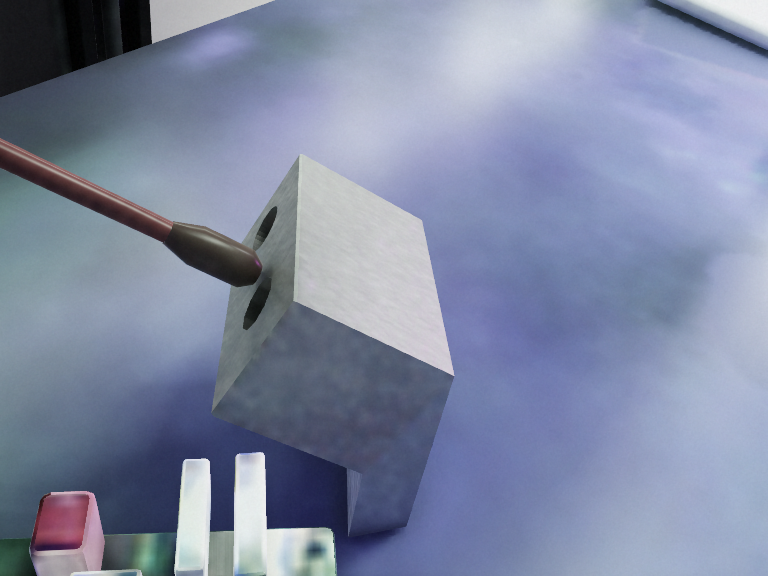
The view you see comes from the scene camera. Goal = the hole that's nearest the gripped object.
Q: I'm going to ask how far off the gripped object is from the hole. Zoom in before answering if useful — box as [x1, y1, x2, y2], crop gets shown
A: [70, 170, 300, 400]
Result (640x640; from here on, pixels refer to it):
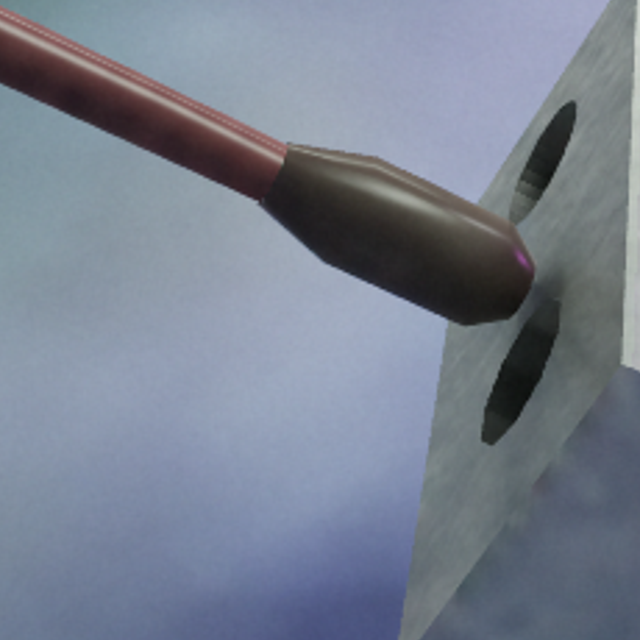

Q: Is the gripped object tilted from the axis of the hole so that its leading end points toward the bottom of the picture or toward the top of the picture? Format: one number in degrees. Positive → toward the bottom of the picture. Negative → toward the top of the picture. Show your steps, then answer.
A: Leading end at [520, 290]
30 mm back along its center line: [139, 110]
If it were straight, that would be at [140, 109]
The difference has a component of 1.2 px toward the bottom of the picture
At about 14.28 px/mm, that's 1.2 / 14.28 = 0.1 mm
Its rear end leans asin(0.1 / 30) = 0° that way
So: 0

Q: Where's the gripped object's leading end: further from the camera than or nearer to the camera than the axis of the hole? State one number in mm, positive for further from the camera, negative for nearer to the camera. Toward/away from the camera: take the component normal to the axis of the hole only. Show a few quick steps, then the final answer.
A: Leading end at [520, 290], hole at [520, 370]
Gap along the axis ≈ 1.3 mm
Pushed straight in, it lands at [535, 297]
Its miss has a component of 18.2 px further from the camera
Scale that way ≈ 3.27 px/mm
Offset = 18.2 / 3.27 = 5.6 mm
So: 5.6

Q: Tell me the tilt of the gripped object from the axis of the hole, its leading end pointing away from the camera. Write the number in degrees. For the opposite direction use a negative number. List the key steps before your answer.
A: If it were straight, the gripped object would be seen about 77° from end-on
It's seen about 76° from end-on
Its rear end leans 77 - 76 = 1° nearer to the camera, so its leading end points further from the camera
So: 1

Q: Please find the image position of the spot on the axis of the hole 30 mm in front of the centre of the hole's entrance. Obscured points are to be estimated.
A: [127, 190]

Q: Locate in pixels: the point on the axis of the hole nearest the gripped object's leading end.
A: [505, 363]
